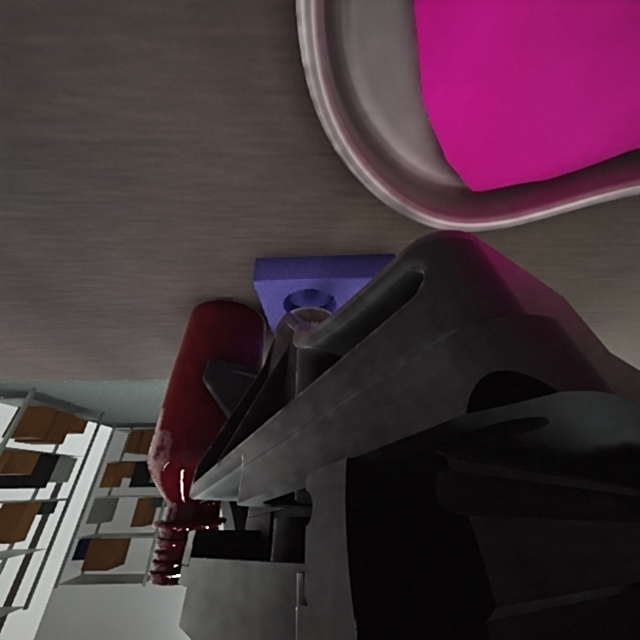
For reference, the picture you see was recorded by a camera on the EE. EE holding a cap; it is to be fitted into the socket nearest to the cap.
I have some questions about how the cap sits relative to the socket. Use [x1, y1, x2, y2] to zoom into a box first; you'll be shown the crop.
[270, 250, 370, 350]
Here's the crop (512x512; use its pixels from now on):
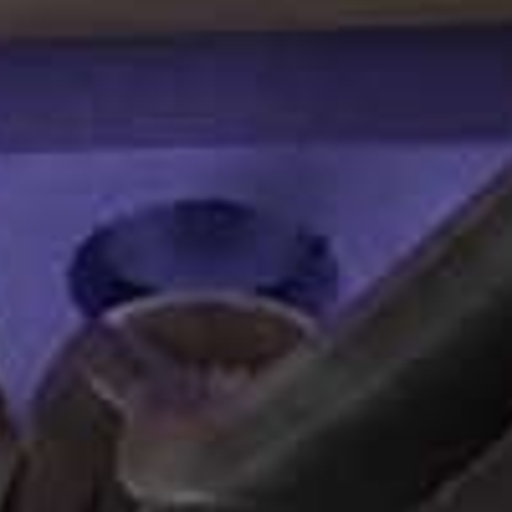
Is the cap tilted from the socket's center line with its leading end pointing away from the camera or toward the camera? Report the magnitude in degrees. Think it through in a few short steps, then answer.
Leading end at (203, 383)
10 mm back along its center line: (204, 458)
If it were straight, that would be at (202, 466)
The difference has a component of 6.4 px toward the camera
At about 4.47 px/mm, that's 6.4 / 4.47 = 1.4 mm
Its rear end leans asin(1.4 / 10) = 8° that way, so its leading end points away from the camera
Final answer: away, 8°
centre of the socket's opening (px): (204, 286)
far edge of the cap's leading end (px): (203, 465)
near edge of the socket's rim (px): (205, 200)
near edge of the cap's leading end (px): (204, 287)
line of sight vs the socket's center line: 55°
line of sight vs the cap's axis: 51°
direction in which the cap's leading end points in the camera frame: [-0.04, -0.77, 0.64]
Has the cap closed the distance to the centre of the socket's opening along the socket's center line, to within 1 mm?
no
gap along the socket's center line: 13.1 mm
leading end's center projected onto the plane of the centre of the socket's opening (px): (204, 282)
